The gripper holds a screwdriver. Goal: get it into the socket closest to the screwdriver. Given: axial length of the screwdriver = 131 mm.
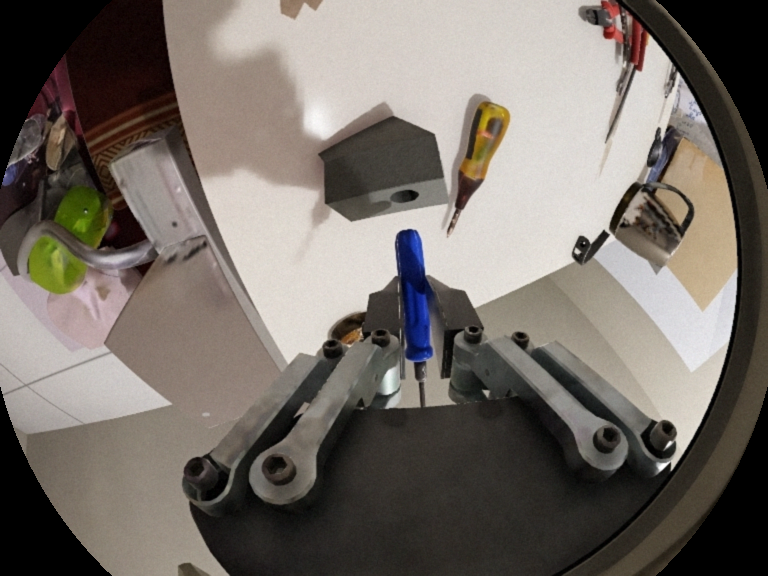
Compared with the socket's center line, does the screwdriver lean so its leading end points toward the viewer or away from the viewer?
Toward
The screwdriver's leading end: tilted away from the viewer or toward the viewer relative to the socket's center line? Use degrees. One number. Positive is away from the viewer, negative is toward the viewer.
-4
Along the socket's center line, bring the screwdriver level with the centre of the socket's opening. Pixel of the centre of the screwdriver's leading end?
(403, 197)
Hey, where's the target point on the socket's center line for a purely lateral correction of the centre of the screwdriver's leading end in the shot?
(408, 230)
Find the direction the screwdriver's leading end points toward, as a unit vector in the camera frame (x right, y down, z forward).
[-0.10, -0.99, 0.05]
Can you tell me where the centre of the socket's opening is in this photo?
(404, 196)
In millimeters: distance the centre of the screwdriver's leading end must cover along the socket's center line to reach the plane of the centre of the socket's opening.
19.6 mm
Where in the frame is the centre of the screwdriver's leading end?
(406, 230)
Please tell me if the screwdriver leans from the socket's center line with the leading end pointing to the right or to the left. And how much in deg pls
0°
